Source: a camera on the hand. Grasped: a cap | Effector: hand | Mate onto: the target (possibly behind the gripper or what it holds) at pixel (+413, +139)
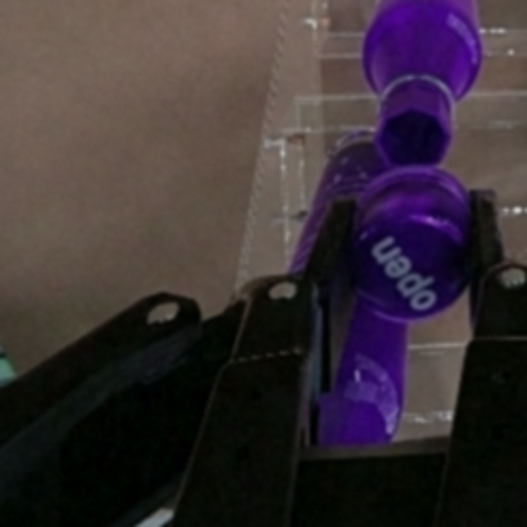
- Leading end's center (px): (414, 218)
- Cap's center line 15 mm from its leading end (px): (410, 263)
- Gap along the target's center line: 41 mm
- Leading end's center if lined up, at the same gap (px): (403, 232)
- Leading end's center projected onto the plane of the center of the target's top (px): (422, 128)
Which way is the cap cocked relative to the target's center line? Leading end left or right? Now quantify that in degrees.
Right, 1°
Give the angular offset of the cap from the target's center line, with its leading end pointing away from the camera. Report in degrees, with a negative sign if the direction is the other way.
1
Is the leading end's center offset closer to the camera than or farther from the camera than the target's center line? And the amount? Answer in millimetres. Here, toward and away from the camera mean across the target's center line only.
Closer, 4 mm
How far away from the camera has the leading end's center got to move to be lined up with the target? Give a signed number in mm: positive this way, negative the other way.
4
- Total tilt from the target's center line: 2°
